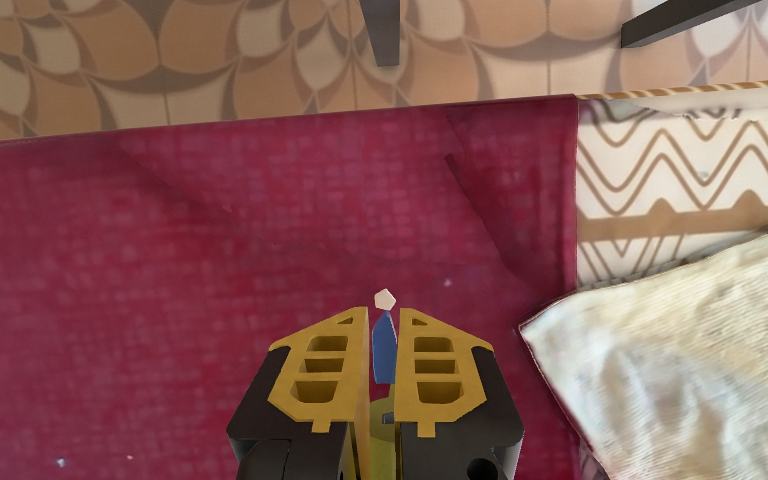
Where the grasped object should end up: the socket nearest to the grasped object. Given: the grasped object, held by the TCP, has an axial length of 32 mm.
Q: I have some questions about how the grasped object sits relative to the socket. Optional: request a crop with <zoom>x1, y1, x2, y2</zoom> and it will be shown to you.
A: <zoom>270, 270, 480, 480</zoom>
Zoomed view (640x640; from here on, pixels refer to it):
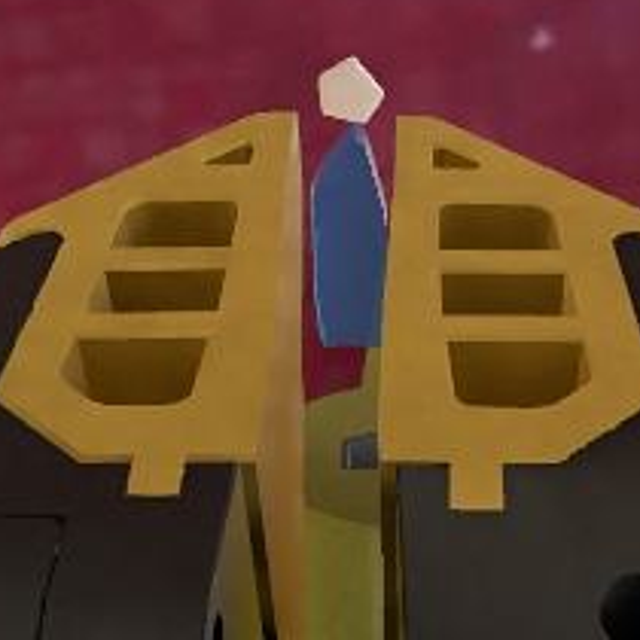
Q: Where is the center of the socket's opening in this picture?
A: [400, 449]
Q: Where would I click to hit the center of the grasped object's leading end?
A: [355, 339]
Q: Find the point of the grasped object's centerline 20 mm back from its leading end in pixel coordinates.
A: [350, 213]
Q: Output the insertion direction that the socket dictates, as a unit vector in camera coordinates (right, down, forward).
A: [0.02, 0.98, 0.18]
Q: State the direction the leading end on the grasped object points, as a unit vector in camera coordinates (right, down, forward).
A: [0.03, 0.83, 0.55]
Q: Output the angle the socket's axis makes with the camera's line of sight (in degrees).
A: 61
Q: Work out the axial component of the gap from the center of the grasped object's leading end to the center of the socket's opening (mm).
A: 17.2
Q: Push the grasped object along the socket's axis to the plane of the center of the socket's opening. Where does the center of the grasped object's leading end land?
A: [358, 474]
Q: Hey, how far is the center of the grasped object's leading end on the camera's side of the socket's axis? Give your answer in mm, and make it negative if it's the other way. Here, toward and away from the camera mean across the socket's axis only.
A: 5.7
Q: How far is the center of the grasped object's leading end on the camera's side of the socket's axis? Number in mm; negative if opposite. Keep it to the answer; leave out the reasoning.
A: 5.7
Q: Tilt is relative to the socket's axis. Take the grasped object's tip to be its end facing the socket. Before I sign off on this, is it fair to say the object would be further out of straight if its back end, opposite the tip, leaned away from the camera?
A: No
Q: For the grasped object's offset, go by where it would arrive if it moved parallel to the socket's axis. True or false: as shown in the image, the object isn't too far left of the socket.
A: False
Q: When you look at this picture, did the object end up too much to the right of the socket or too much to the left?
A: left
